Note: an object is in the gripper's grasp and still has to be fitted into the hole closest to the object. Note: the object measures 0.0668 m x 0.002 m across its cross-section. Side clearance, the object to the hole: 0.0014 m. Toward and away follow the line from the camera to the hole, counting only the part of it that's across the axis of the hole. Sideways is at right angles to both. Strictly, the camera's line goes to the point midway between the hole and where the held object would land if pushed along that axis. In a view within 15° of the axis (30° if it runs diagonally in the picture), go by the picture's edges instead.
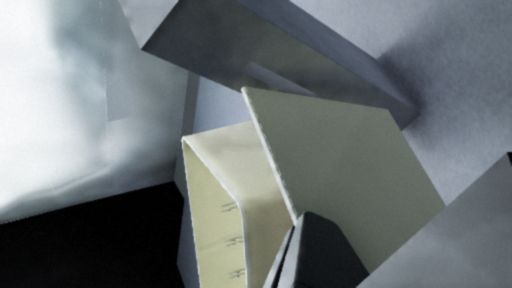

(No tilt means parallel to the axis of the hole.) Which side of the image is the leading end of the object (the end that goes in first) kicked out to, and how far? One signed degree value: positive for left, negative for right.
-6.2°
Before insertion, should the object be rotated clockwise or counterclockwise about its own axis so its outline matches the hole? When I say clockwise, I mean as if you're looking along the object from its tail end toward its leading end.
Clockwise
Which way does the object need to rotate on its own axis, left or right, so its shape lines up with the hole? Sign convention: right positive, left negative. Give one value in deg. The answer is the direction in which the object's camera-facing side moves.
17.7
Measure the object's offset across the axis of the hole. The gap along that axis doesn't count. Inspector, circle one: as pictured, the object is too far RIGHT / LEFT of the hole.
Right
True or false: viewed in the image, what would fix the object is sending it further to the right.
False
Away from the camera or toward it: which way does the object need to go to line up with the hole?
away
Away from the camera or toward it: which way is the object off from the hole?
toward
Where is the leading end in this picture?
x=320, y=100
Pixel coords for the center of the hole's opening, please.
x=305, y=95
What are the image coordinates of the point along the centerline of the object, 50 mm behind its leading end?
x=377, y=212
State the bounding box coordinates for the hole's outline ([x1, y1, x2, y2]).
[241, 60, 357, 122]
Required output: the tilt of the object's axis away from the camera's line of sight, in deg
52.4 degrees
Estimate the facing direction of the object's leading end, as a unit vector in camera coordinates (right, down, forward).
[-0.29, -0.75, 0.59]
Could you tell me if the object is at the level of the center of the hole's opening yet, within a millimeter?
No
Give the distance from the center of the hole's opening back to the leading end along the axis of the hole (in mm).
9 mm
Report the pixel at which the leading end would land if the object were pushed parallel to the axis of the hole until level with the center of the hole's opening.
x=308, y=84
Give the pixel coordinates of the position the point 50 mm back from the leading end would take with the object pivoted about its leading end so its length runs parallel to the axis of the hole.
x=393, y=205
